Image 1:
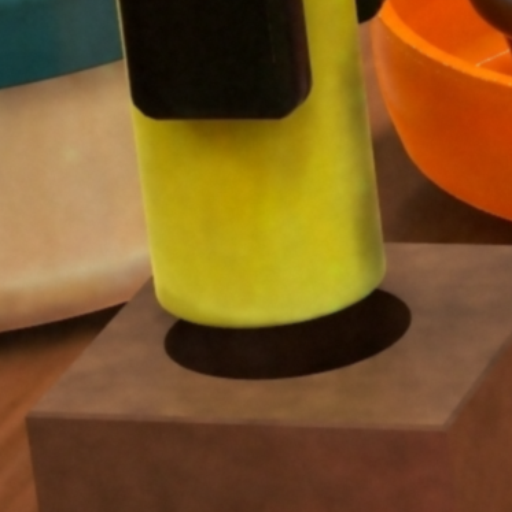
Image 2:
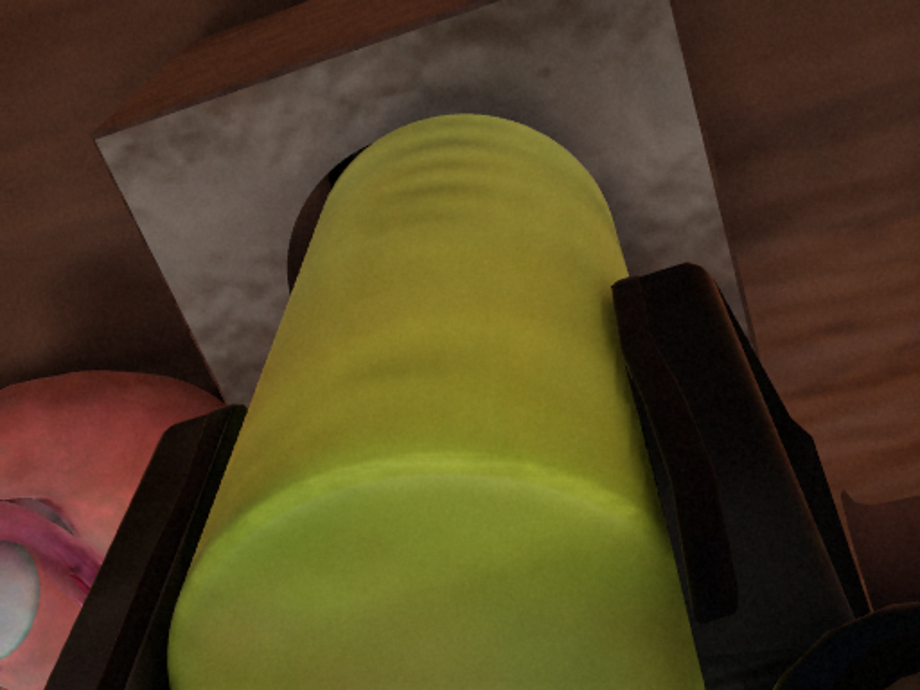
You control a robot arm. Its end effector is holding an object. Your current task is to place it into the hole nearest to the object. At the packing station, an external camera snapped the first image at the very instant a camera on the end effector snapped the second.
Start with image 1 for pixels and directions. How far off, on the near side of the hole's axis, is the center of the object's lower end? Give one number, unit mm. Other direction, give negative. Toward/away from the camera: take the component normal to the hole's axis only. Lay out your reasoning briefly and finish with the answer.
Image 1: leading end at [271, 284], hole at [287, 329]
Image 2: leading end at [466, 258], hole at [438, 278]
Let g be the gap along the axis, d the offset away from image 1's camera, and s the offset to the right in image 1
s ≈ -1.3 mm
In image 1 it looks 6.1 mm out along the axis: 0.93 g + 0.38 d = 6.1
In image 2 it looks -2.2 mm out along the axis: 0.41 g - 0.65 d + 0.64 s = -2.2
Solving: g = 4.5 mm, d = 5.0 mm
Answer: -5.0

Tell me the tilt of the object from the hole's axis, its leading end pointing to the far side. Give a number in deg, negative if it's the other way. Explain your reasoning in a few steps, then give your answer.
If it were straight, the object would be seen about 68° from end-on
It's seen about 68° from end-on
Its rear end leans 68 - 68 = 0°
Answer: 0
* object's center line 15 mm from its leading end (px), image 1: [257, 176]
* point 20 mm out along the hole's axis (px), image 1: [269, 185]
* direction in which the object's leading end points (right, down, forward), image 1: [0.12, 0.92, 0.39]
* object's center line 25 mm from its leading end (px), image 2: [461, 384]
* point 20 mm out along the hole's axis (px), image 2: [431, 371]
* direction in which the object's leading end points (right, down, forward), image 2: [0.02, -0.47, 0.88]
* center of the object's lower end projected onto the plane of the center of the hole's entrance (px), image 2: [466, 241]
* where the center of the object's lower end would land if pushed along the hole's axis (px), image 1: [275, 316]
